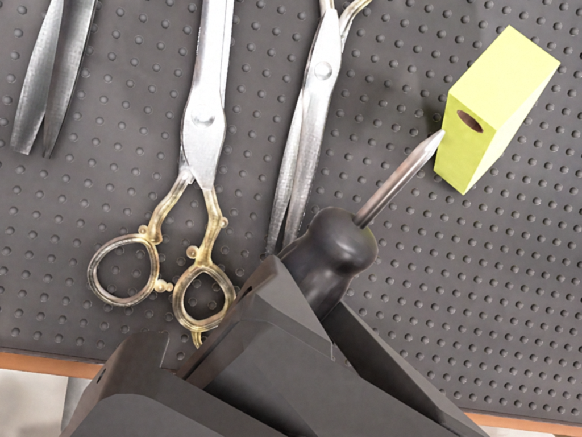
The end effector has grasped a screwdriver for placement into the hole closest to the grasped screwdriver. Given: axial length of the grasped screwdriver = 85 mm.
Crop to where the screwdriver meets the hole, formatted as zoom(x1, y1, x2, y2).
zoom(390, 90, 530, 230)
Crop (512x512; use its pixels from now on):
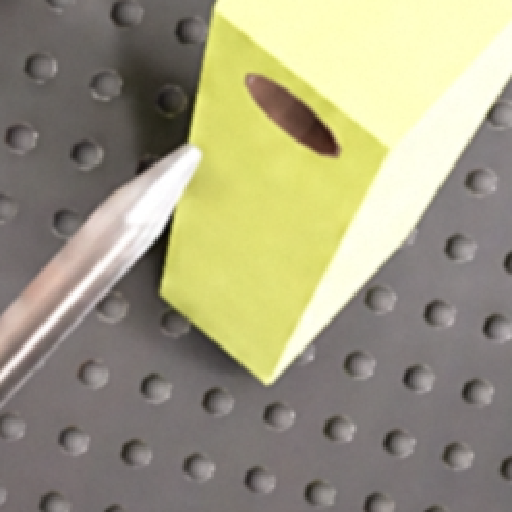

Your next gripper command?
Tilt the screwdriver's rear end 20° toward the camera, pivoting on its leading end. Move the screwdriver 4 mm right and 4 mm toward the camera. Then guide it straight in.

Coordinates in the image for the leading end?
[196, 147]

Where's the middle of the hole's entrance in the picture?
[292, 115]

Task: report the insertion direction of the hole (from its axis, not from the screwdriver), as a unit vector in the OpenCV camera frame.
[0.68, -0.74, -0.04]

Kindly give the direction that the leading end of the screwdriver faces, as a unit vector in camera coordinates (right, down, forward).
[0.60, -0.70, -0.38]

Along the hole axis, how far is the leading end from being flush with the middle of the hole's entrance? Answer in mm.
5 mm

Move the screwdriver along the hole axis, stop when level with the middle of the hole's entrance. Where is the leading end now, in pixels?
[245, 93]

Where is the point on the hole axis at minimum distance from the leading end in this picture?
[241, 170]
